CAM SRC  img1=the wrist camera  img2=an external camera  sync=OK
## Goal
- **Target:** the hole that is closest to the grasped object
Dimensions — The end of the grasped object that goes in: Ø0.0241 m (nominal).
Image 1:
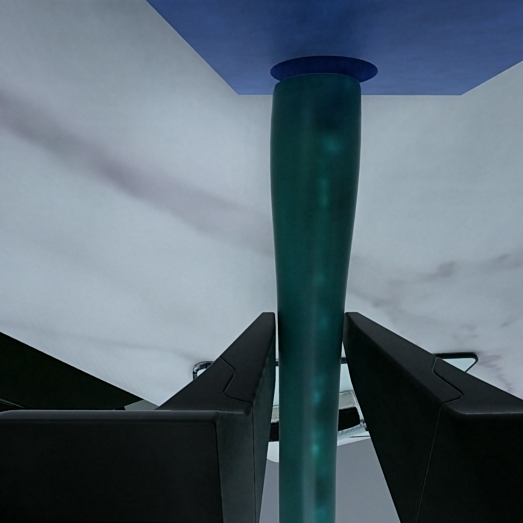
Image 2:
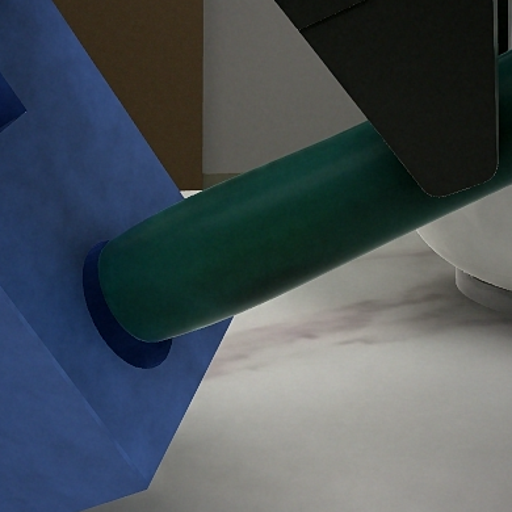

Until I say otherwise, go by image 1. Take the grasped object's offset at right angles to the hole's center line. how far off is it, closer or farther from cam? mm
closer, 2 mm

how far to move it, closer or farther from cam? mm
farther, 2 mm

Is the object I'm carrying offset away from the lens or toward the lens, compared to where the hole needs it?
It's offset toward the lens.

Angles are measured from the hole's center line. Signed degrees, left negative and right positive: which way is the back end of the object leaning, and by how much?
+3.1°

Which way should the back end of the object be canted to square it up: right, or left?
It should be canted left.

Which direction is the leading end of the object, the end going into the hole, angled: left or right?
left

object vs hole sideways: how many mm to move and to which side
2 mm, right

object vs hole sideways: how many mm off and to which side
2 mm, left
